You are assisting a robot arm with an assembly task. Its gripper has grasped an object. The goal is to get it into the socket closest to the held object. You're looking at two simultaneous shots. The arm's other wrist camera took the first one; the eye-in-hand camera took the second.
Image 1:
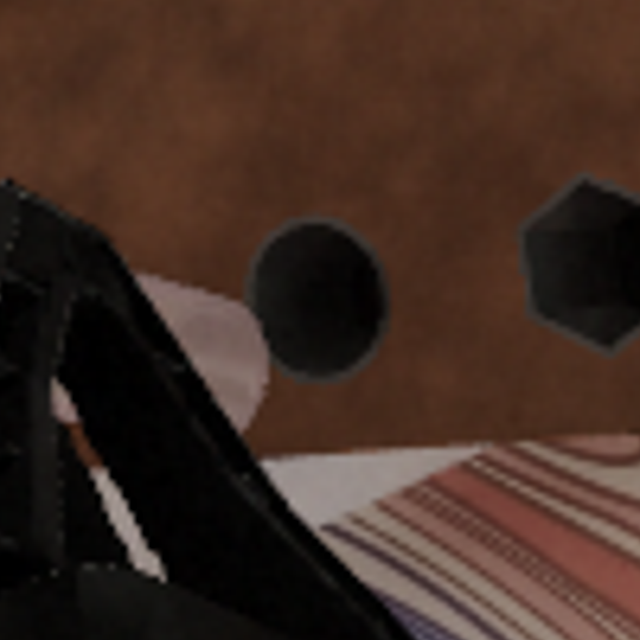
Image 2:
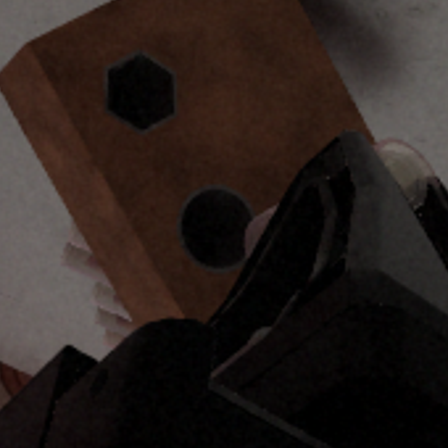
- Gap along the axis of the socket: 31.0 mm
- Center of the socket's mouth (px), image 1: (315, 300)
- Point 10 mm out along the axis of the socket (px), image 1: (265, 304)
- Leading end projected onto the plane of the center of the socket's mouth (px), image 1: (371, 352)
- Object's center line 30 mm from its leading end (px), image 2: (381, 193)
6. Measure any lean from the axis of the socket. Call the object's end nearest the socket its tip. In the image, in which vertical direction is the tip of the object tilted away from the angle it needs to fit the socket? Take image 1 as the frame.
Down
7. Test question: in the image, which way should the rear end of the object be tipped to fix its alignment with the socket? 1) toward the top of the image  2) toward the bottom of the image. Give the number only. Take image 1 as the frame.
2
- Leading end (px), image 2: (277, 251)
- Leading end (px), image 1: (208, 373)
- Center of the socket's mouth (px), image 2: (218, 228)
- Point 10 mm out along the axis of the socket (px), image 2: (238, 221)
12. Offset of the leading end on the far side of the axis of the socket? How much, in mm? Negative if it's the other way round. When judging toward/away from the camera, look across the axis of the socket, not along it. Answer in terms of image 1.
-6.4
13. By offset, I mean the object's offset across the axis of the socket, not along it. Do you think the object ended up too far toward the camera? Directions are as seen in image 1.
Yes
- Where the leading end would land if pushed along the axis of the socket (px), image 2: (209, 269)
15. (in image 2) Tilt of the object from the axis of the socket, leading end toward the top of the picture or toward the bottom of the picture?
Down
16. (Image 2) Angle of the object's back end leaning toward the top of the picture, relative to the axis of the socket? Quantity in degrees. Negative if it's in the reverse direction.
9
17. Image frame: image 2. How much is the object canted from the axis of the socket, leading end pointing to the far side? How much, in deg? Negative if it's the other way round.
-13
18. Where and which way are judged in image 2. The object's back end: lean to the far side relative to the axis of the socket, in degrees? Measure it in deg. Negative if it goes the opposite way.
13
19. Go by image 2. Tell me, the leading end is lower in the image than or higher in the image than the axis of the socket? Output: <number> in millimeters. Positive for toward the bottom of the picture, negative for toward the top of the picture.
7.8
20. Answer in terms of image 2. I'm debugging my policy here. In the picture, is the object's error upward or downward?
Downward
